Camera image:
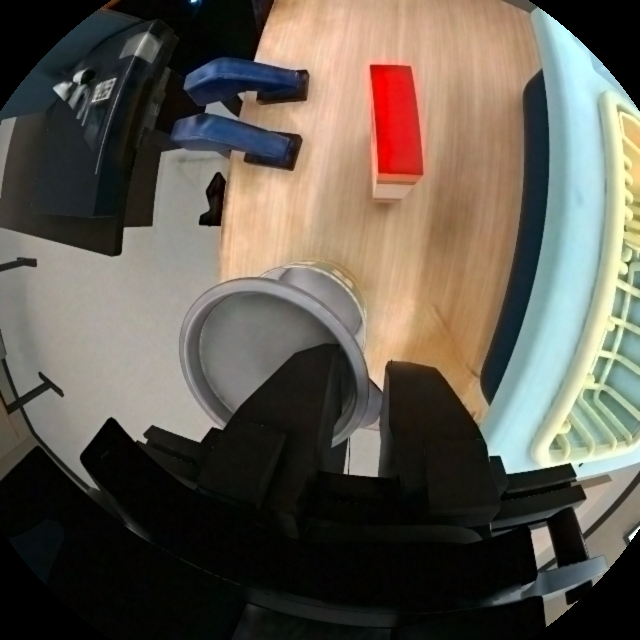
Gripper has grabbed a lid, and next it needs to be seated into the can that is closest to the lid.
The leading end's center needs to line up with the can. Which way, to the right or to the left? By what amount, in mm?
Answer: left, 0.2 mm

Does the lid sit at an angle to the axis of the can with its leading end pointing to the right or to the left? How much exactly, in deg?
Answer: right, 2 degrees

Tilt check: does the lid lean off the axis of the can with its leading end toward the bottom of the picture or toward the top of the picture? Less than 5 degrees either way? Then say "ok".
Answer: ok

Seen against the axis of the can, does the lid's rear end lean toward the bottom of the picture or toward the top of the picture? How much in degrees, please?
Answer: down, 3 degrees
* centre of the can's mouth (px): x=297, y=334
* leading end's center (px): x=271, y=370
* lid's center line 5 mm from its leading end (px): x=265, y=378
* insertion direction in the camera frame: [0.17, -0.29, 0.94]
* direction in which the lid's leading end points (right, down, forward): [0.21, -0.35, 0.91]
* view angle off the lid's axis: 39 degrees
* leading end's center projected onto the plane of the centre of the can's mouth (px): x=297, y=333
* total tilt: 4 degrees
